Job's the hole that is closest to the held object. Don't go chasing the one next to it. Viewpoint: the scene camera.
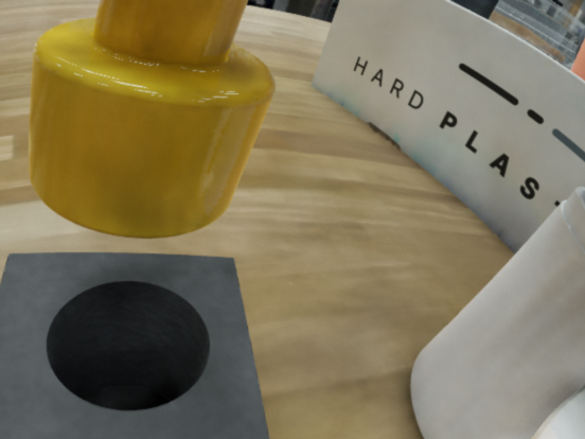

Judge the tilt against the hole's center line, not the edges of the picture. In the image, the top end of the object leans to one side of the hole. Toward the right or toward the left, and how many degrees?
Toward the right, 5°

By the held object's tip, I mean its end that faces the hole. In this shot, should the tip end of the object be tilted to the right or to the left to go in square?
It should be tilted to the right.

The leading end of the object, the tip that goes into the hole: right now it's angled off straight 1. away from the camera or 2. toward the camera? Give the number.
1

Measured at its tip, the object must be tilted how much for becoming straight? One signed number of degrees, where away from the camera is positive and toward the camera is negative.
-3°

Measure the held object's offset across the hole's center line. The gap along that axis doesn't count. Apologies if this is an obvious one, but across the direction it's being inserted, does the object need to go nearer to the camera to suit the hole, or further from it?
nearer
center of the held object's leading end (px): (132, 175)
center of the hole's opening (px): (128, 338)
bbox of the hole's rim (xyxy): [46, 281, 209, 410]
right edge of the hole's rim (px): (209, 341)
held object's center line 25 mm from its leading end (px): (171, 9)
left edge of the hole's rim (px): (46, 337)
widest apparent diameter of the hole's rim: 163 px
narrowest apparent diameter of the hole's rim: 129 px
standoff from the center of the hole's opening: 30.8 mm
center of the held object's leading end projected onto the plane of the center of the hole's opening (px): (123, 315)
